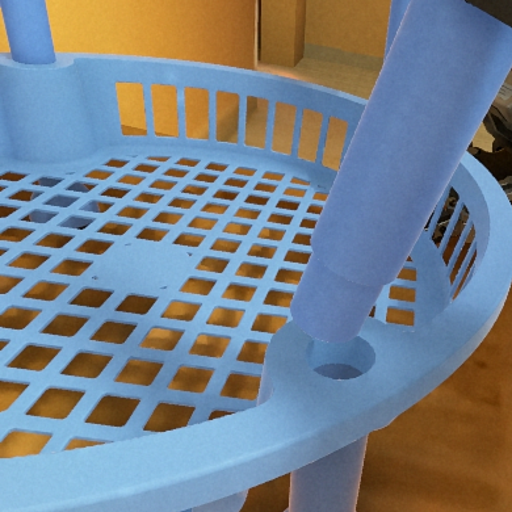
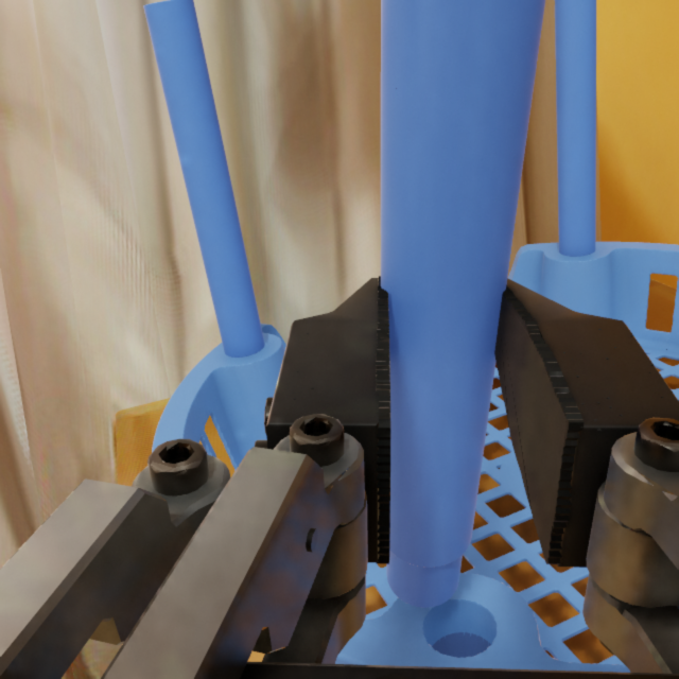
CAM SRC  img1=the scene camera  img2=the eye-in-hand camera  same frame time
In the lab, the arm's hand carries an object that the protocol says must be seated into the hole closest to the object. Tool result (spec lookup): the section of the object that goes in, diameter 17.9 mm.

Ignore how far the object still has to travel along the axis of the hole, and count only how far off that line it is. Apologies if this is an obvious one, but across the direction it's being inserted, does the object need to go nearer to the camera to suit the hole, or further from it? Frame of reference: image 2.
nearer

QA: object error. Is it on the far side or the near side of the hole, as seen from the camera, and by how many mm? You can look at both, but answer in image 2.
Far side, 1 mm

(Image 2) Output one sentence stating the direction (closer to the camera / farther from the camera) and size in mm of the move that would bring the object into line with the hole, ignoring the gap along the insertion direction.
Move it 1 mm closer to the camera.

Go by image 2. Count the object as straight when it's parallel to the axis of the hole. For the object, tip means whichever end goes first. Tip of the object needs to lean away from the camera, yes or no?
No

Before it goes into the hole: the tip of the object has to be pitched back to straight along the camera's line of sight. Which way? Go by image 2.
Toward the lens

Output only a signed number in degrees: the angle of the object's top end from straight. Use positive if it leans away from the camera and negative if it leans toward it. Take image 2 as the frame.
-15

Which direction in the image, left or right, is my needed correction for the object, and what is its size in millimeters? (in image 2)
Right, 8 mm

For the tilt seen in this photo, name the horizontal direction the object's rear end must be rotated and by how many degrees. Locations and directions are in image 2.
Left, 7°

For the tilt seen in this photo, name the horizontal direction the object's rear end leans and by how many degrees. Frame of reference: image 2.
Right, 7°

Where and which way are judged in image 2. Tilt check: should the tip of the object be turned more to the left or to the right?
right
